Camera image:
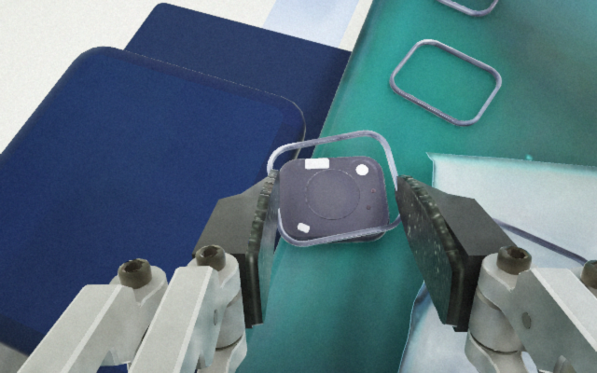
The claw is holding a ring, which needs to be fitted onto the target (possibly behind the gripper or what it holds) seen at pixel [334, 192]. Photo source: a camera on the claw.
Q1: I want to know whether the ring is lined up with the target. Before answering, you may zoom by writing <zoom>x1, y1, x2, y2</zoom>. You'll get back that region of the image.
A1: <zoom>260, 140, 450, 330</zoom>
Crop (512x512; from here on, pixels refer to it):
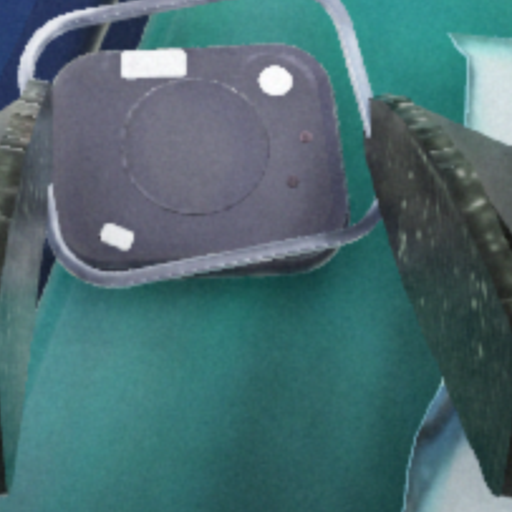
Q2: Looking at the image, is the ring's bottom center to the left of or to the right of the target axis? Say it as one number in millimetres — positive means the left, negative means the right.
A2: 0.0
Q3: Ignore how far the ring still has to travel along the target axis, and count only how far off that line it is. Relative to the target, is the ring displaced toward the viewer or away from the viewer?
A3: Toward the viewer
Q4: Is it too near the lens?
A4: Yes
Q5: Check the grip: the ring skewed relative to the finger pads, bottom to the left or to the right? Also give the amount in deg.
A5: Hard to tell from this view: probably between 22° left and 9° right. I'd look again from closer, or from another side.
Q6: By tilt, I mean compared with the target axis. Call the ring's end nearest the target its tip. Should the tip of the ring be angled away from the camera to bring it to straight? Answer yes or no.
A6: no
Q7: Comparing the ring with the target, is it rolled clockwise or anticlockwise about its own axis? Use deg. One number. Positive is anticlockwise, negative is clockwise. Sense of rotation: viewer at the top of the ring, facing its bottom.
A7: 11
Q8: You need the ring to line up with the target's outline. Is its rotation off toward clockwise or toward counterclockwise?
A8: It's off toward counterclockwise.
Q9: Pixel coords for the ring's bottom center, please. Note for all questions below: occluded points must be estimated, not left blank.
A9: (201, 127)
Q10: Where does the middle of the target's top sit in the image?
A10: (199, 142)
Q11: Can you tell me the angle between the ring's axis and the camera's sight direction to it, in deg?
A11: 18
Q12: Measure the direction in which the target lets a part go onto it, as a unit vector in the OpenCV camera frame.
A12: [0.04, 0.41, 0.91]
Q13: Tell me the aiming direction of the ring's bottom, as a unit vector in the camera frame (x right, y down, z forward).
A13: [0.03, 0.30, 0.95]
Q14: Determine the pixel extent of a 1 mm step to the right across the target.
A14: 7.2
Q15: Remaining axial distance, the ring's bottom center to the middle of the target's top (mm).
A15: 12.1 mm
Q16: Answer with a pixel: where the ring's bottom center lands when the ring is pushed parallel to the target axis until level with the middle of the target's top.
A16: (197, 162)
